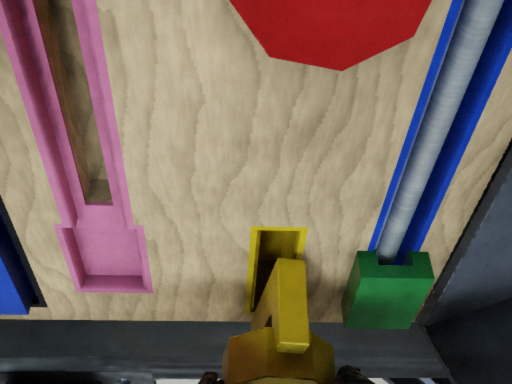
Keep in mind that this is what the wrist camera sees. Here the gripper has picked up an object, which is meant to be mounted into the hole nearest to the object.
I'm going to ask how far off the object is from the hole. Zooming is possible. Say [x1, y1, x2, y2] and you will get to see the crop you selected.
[150, 164, 370, 384]
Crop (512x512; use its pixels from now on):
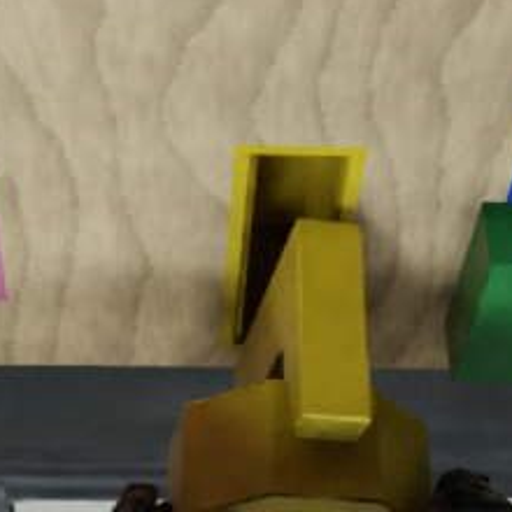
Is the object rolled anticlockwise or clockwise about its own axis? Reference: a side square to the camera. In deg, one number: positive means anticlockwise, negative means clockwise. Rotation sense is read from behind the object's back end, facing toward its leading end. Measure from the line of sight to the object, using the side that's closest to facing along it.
-13
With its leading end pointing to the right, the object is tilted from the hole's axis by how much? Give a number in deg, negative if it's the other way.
1
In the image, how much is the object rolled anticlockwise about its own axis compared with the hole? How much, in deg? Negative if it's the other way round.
-8
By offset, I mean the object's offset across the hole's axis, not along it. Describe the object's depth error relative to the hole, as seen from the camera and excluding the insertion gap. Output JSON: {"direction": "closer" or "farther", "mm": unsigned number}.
{"direction": "farther", "mm": 6.0}
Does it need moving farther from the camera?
No.
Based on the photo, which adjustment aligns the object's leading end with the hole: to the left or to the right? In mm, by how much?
Left, 0.5 mm
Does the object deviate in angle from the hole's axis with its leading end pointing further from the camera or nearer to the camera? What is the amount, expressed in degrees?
Nearer, 2 degrees
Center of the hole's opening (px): [286, 258]
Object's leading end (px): [292, 299]
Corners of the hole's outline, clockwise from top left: [253, 156], [347, 158], [313, 343], [235, 342]
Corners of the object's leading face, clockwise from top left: [296, 216], [362, 223], [289, 369], [234, 365]
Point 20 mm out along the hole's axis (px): [292, 425]
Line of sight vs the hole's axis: 58 degrees
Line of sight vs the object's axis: 62 degrees
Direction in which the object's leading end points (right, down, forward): [0.00, -0.80, 0.60]
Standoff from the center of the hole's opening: 1.8 mm
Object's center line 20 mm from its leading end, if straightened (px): [299, 465]
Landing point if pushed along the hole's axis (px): [292, 286]
